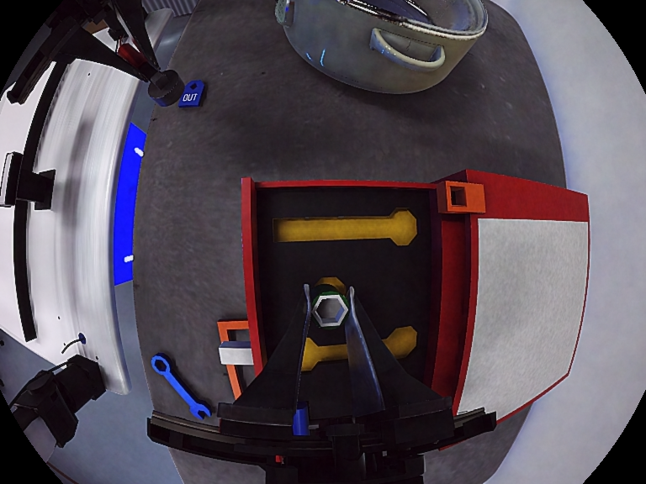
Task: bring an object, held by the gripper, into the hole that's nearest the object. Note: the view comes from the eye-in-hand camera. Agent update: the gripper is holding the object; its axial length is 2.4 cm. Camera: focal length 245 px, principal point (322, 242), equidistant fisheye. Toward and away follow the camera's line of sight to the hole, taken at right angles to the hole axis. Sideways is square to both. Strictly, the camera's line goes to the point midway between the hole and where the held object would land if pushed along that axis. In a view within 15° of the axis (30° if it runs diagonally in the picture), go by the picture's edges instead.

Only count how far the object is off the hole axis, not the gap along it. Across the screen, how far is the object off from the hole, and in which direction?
5 mm to the left
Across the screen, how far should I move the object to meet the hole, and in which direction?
5 mm to the right
